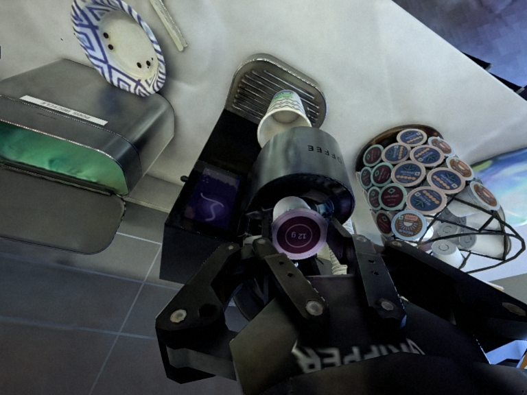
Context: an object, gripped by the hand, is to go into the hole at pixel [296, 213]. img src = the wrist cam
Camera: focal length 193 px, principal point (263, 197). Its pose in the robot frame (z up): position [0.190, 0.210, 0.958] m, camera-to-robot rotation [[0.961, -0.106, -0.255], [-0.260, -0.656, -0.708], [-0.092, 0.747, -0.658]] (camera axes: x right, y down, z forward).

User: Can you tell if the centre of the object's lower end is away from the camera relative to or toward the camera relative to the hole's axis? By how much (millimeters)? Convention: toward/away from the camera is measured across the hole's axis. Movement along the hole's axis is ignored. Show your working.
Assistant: Leading end at (290, 212), hole at (296, 213)
Gap along the axis ≈ 18.3 mm
Pushed straight in, it lands at (290, 199)
Its miss has a component of 14.5 px toward the camera
Scale that way ≈ 0.54 px/mm
Offset = 14.5 / 0.54 = 26.9 mm
=> toward, 26.9 mm
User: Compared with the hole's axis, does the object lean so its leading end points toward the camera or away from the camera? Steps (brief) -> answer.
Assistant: If it were straight, the object would be seen about 53° from end-on
It's seen about 28° from end-on
Its back end leans 53 - 28 = 25° toward the camera, so its leading end points away from the camera
=> away
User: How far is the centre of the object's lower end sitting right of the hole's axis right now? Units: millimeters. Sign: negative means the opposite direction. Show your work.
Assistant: Leading end at (290, 212), hole at (296, 213)
Gap along the axis ≈ 18.3 mm
Pushed straight in, it lands at (290, 199)
Its miss has a component of 6.0 px left
Scale that way ≈ 0.87 px/mm
Offset = 6.0 / 0.87 = 6.9 mm
=> -6.9
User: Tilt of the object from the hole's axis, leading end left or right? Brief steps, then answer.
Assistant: Leading end at (290, 212)
30 mm back along its center line: (295, 226)
If it were straight, that would be at (290, 237)
The difference has a component of 5.3 px right
At about 1.09 px/mm, that's 5.3 / 1.09 = 4.9 mm
Its back end leans asin(4.9 / 30) = 9° that way, so its leading end points left
=> left
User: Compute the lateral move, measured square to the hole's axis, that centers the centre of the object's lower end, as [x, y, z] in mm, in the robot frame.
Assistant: [3.2, -27.5, 0.0]
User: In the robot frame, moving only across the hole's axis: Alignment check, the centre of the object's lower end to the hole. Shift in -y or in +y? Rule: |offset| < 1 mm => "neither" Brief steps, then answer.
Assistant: Move right ≈ 6.9 mm, along [0.99, -0.14, 0.00]
Move away from the camera ≈ 26.8 mm, along [-0.14, -0.99, 0.00]
y: 6.9 × -0.14 + 26.8 × -0.99 = -27.5 mm
=> -y
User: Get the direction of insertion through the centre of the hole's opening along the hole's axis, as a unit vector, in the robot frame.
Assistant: [0.00, 0.00, -1.00]
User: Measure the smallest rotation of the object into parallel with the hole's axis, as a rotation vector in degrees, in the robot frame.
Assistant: [24, -13, 0]
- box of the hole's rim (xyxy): [274, 198, 320, 225]
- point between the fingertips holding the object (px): (296, 227)
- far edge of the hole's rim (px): (296, 226)
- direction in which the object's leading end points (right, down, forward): [-0.02, -0.38, 0.93]
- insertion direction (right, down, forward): [0.09, -0.75, 0.66]
